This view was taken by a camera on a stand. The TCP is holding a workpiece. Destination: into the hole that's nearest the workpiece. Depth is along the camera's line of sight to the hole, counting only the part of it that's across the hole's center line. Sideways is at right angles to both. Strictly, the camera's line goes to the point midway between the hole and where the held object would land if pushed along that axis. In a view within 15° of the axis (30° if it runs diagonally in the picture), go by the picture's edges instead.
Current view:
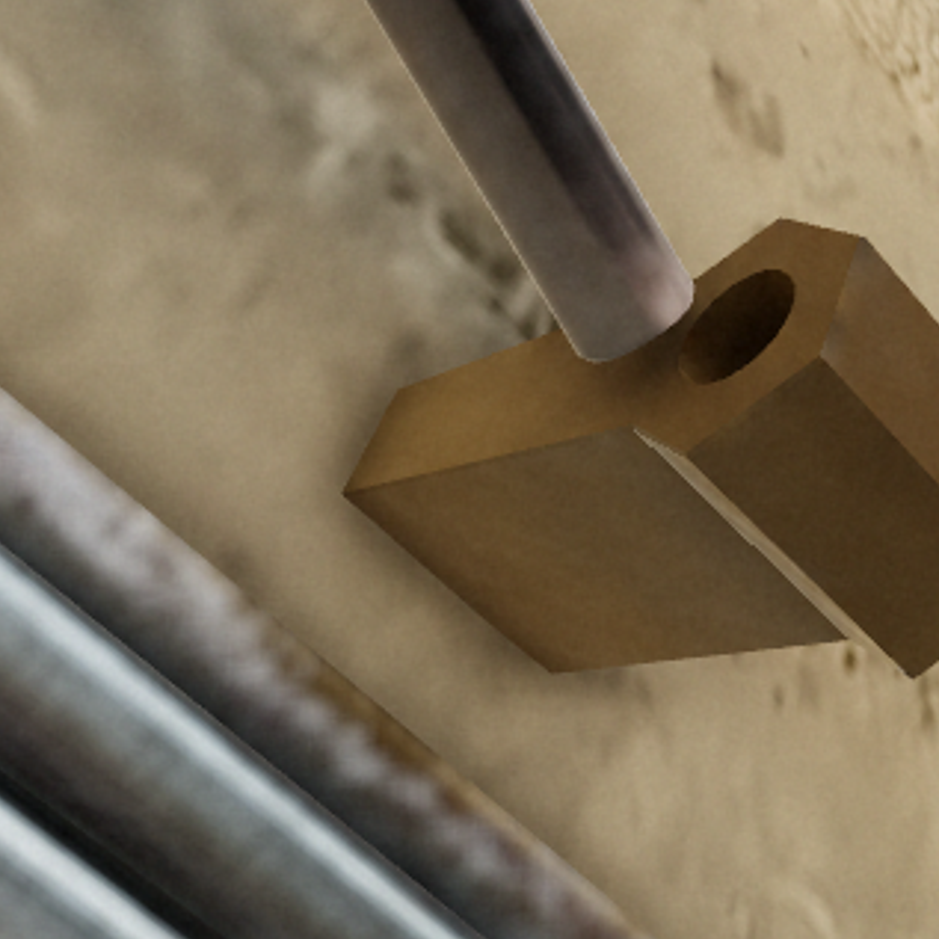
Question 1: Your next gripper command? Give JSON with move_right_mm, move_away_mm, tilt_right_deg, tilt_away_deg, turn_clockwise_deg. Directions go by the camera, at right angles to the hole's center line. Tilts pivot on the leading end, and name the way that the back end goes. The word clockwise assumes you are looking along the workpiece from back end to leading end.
{"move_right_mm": 6.4, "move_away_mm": -6.5, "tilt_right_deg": -13, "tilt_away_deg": -11, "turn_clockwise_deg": 0}
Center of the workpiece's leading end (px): [641, 327]
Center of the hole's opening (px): [736, 325]
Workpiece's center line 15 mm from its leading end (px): [561, 192]
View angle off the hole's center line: 61°
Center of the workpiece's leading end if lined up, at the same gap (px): [714, 301]
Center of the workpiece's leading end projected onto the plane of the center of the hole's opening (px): [664, 350]
